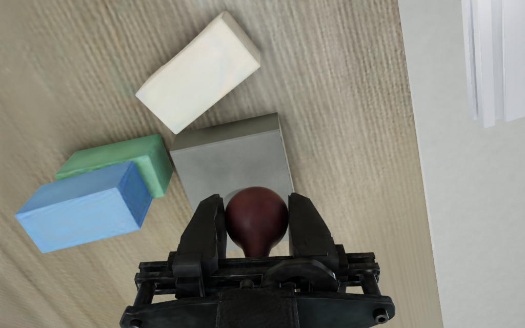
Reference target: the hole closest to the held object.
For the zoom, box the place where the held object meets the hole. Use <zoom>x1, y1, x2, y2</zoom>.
<zoom>160, 70, 370, 280</zoom>
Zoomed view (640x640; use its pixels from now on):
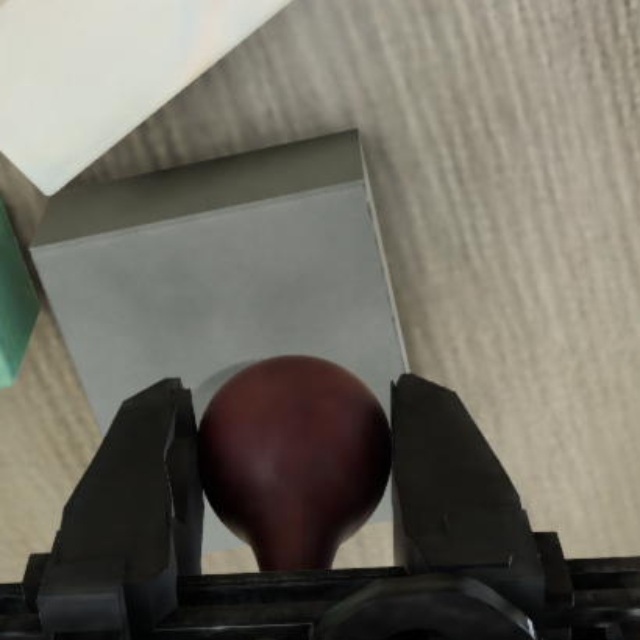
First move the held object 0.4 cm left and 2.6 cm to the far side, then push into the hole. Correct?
No. Swing the held object's back end 7° to the near side, pivoting on its leading end. Then make that move, and slide it straight in.
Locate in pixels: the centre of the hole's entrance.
(271, 437)
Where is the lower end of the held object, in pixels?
(294, 415)
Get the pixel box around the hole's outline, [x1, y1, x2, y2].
[177, 358, 364, 509]
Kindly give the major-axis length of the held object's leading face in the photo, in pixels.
169 px
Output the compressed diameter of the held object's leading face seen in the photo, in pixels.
125 px
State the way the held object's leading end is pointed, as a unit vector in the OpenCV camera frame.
[-0.02, -0.59, 0.81]
